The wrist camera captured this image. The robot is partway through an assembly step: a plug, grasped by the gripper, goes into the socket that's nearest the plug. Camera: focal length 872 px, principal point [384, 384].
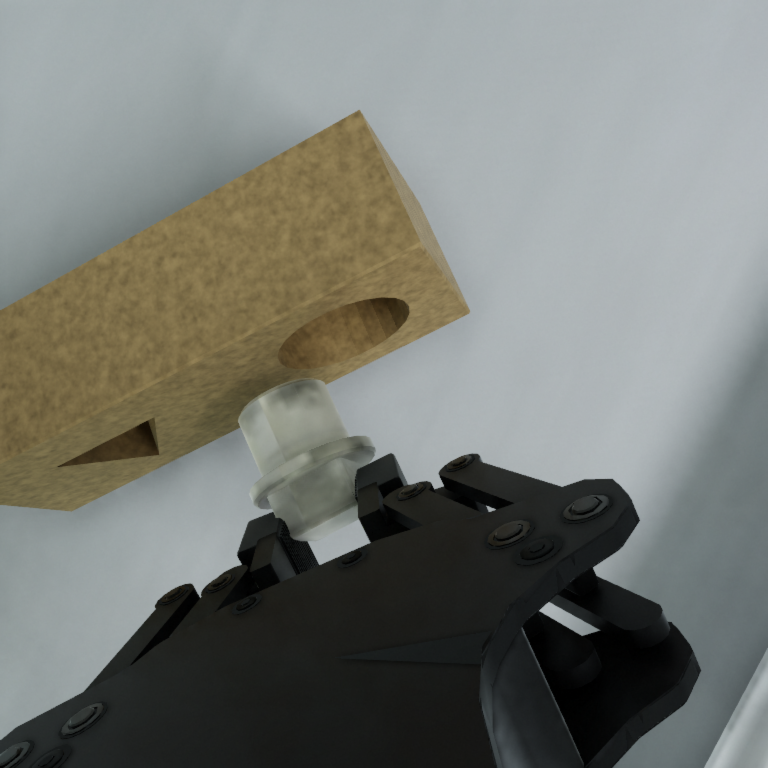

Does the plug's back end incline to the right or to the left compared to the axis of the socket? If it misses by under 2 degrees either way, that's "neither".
right

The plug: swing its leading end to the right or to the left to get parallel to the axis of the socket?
right

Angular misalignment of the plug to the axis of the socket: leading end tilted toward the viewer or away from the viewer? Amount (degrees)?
1 degree toward

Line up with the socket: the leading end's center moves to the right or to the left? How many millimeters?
17.4 mm right

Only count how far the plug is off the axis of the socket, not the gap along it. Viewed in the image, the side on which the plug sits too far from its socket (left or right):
Left

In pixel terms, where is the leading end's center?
[280, 399]

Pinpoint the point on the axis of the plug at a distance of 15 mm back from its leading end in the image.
[309, 463]

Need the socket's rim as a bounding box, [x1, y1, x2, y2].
[277, 297, 409, 369]

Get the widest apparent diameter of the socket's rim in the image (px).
141

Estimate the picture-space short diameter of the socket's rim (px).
51

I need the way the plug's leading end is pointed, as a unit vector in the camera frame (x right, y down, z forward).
[-0.43, -0.86, 0.28]

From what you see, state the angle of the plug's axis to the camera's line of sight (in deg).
72

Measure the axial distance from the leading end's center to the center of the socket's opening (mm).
8.4

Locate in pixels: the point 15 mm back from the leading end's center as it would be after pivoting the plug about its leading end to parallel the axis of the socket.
[305, 465]

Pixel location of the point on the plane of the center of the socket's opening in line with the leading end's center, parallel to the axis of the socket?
[267, 364]
